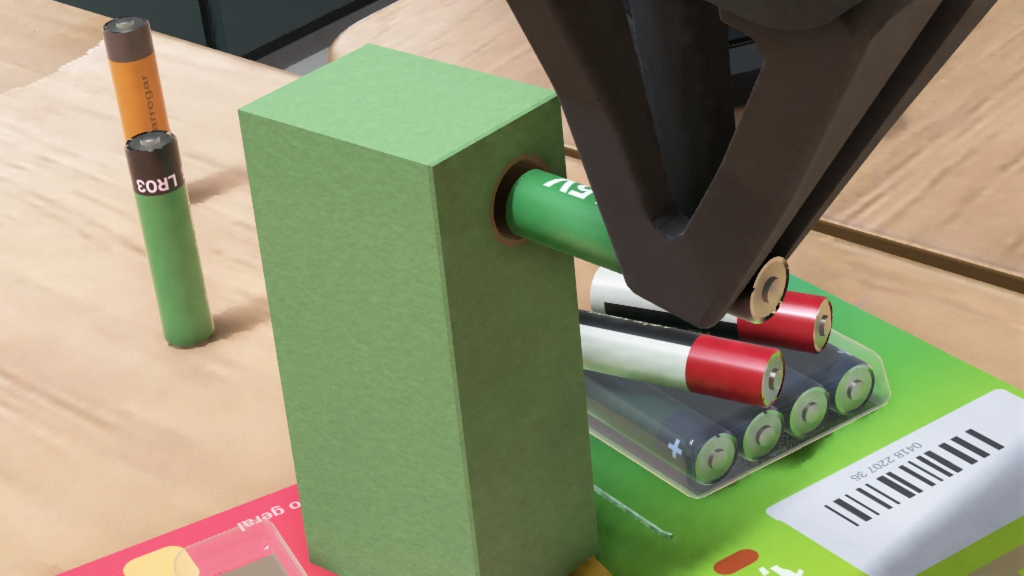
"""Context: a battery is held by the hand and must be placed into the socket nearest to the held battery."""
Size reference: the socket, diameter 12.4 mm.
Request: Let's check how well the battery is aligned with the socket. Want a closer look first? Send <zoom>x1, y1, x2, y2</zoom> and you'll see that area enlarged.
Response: <zoom>460, 70, 620, 230</zoom>
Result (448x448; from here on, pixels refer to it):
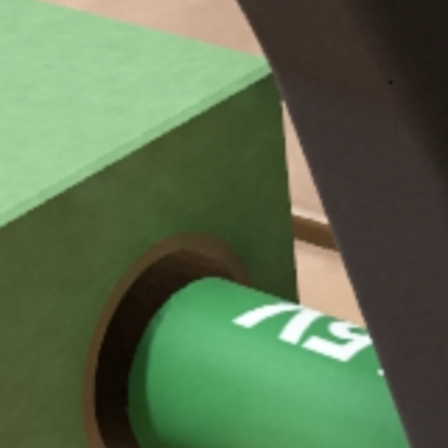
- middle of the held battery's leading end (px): (183, 368)
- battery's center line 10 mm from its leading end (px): (332, 421)
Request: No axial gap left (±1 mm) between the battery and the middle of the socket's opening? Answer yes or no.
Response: yes
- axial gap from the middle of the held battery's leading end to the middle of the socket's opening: 0.5 mm
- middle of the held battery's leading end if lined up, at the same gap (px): (178, 365)
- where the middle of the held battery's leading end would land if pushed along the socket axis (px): (176, 365)
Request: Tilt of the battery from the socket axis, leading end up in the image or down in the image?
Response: up
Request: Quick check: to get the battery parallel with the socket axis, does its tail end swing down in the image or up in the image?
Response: up
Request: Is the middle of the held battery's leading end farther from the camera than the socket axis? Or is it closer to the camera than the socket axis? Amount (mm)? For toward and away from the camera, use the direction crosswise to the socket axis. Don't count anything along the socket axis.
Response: 0.5 mm farther
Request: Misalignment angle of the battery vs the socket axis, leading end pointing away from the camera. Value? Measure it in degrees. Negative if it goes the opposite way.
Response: -2
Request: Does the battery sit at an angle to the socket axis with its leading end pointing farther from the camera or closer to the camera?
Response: closer
